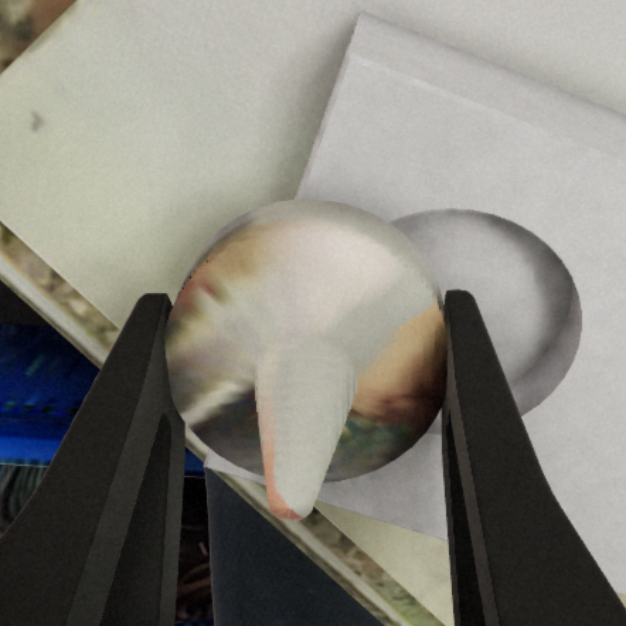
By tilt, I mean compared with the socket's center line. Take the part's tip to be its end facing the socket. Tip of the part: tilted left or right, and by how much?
Left by 3°

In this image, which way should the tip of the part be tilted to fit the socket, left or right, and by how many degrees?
Right, 3 degrees

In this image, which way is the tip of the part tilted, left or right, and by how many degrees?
Left, 3 degrees

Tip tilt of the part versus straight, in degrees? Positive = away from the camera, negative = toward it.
+4°

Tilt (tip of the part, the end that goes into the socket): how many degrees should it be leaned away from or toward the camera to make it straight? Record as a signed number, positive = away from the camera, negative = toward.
-4°

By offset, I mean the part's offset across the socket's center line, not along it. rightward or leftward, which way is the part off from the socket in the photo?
leftward

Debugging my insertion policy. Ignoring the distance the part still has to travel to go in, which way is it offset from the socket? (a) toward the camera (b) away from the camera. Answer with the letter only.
a

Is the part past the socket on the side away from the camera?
No

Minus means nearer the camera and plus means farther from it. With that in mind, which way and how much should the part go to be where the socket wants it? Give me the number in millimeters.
+1.6 mm
